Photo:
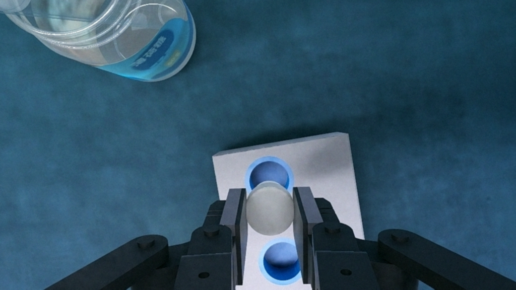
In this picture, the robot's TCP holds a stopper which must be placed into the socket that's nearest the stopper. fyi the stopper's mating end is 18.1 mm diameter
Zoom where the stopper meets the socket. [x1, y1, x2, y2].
[210, 150, 310, 250]
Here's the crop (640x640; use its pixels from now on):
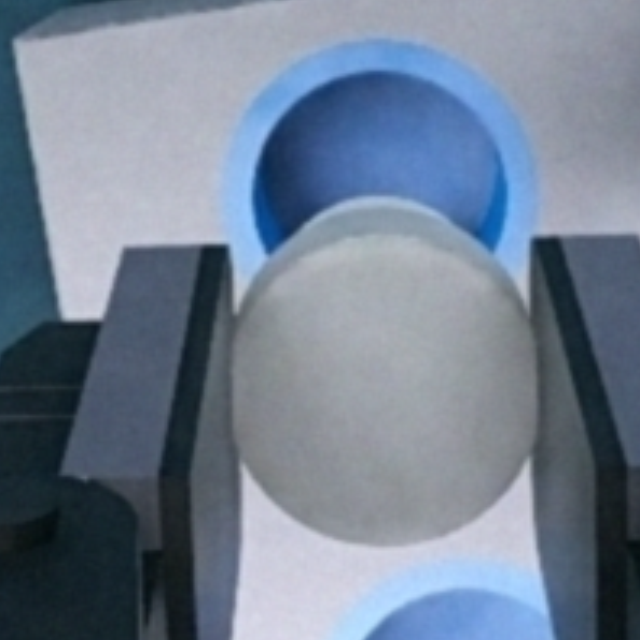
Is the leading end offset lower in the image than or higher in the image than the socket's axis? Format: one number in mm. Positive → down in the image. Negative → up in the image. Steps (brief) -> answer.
Leading end at (379, 301), socket at (379, 197)
Gap along the axis ≈ 29.6 mm
Pushed straight in, it lands at (377, 233)
Its miss has a component of 36.8 px down in the image
Scale that way ≈ 11.15 px/mm
Offset = 36.8 / 11.15 = 3.3 mm
=> 3.3
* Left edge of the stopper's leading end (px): (270, 300)
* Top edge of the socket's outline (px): (379, 70)
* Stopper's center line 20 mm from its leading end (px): (382, 358)
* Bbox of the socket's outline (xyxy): [252, 71, 507, 322]
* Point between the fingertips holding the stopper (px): (385, 423)
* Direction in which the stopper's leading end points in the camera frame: [0.02, -0.06, 1.00]
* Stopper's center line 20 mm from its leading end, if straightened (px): (381, 360)
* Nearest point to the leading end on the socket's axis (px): (382, 258)
